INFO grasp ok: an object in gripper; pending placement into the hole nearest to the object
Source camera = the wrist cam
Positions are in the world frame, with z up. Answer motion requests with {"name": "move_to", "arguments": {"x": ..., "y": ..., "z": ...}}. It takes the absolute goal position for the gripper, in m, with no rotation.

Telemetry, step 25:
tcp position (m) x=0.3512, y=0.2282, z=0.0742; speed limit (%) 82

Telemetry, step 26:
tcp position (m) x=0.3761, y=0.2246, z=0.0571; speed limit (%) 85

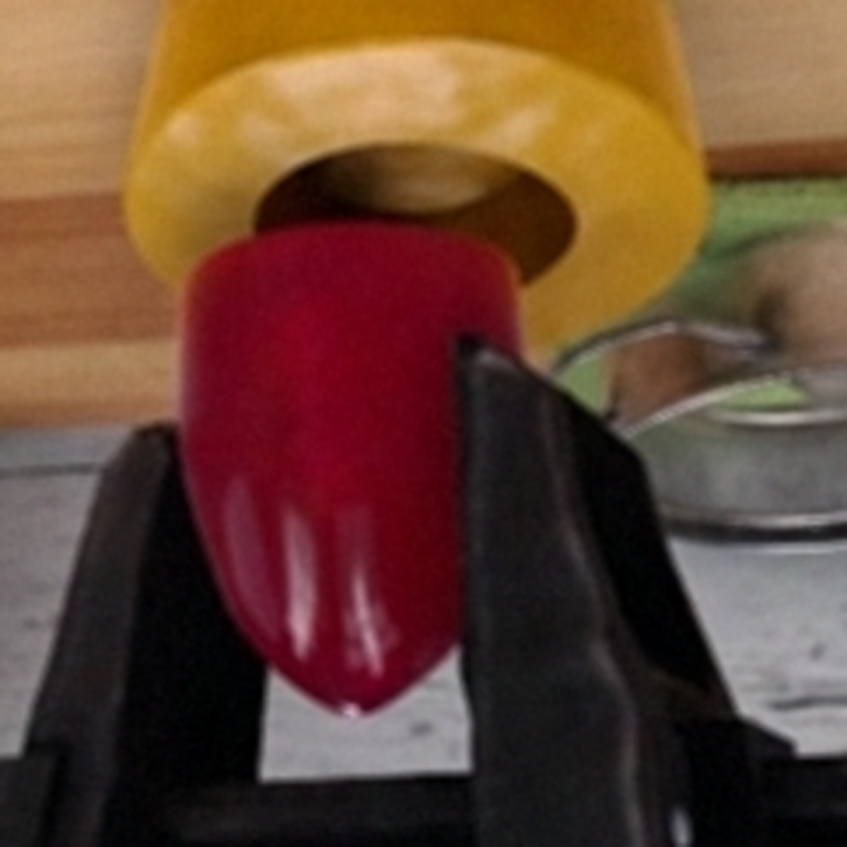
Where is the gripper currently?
x=0.3761, y=0.2246, z=0.0571
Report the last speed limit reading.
85%
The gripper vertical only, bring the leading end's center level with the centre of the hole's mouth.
{"name": "move_to", "arguments": {"x": 0.3761, "y": 0.2246, "z": 0.0471}}
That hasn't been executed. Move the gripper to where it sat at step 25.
{"name": "move_to", "arguments": {"x": 0.3512, "y": 0.2282, "z": 0.0742}}
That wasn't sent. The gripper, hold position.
{"name": "move_to", "arguments": {"x": 0.3761, "y": 0.2246, "z": 0.0571}}
